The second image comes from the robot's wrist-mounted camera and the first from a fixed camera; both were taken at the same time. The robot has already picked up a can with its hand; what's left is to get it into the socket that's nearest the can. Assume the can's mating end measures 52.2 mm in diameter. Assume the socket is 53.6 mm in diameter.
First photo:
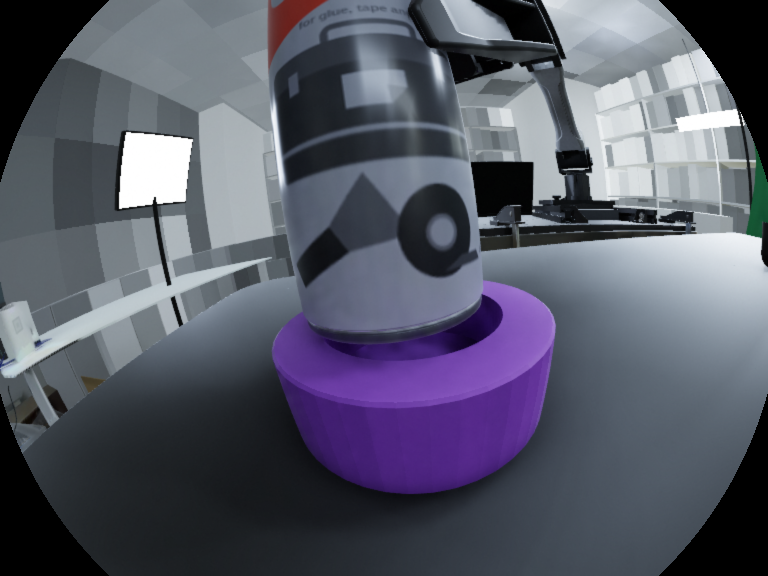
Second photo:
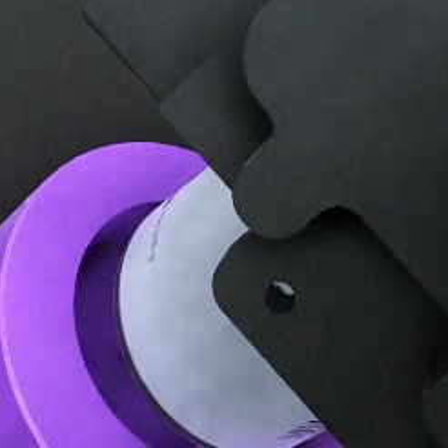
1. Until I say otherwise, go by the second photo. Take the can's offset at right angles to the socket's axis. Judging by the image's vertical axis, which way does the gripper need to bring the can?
Up

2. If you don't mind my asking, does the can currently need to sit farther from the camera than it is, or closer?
closer

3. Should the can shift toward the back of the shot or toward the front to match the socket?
Toward the front
